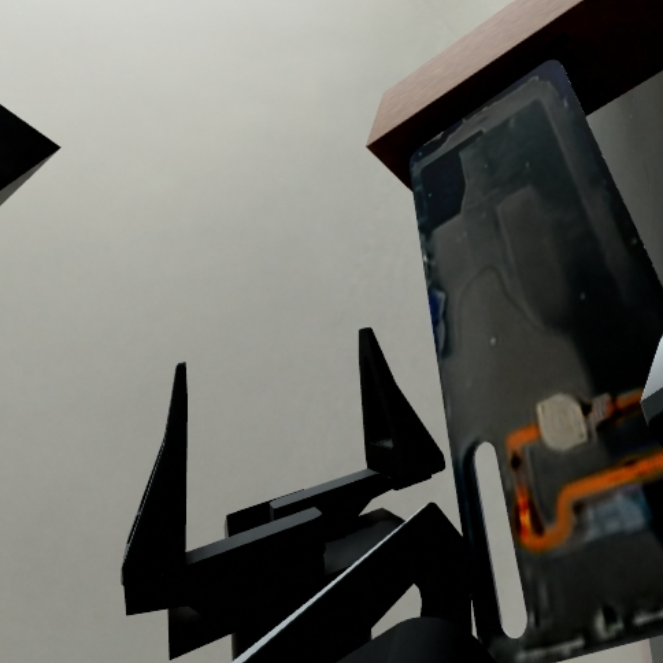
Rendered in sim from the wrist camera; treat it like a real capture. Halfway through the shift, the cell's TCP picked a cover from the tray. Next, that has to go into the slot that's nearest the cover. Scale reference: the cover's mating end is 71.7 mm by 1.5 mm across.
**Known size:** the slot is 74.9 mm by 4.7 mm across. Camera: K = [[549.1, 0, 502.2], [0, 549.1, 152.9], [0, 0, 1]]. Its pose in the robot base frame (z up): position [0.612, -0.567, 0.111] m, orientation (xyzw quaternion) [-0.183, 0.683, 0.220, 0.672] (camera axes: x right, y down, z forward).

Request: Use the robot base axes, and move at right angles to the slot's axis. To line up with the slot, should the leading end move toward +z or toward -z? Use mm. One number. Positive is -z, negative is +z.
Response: 4

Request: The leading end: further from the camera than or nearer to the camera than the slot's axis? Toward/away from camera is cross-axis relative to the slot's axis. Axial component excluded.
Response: further

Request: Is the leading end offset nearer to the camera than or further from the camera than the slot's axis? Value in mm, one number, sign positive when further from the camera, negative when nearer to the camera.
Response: 3

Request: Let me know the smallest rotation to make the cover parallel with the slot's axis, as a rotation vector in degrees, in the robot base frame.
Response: [0, 11, 14]

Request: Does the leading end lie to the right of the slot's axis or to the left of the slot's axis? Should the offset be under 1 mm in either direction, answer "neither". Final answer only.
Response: left

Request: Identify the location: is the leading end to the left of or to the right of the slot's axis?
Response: left

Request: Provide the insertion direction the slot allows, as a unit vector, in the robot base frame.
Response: [1.00, 0.00, 0.00]

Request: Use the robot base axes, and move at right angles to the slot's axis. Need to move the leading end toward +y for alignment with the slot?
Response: no

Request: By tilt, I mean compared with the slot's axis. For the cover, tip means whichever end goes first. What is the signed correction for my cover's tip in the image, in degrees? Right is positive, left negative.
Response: 12°

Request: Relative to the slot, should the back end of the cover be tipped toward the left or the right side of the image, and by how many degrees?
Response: Toward the left side, 12 degrees

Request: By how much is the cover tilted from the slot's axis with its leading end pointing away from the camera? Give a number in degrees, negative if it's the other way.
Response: -13

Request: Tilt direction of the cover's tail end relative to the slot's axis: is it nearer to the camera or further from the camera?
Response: further

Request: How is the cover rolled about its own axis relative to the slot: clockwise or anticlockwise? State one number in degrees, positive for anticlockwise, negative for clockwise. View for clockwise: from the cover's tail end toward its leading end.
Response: 1

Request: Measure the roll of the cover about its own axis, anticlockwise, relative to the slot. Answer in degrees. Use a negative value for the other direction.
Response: 1
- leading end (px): (478, 107)
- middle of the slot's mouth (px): (488, 88)
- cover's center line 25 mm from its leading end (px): (492, 153)
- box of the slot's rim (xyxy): [416, 30, 566, 139]
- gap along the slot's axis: 10 mm
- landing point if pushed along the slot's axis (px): (478, 96)
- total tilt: 18°
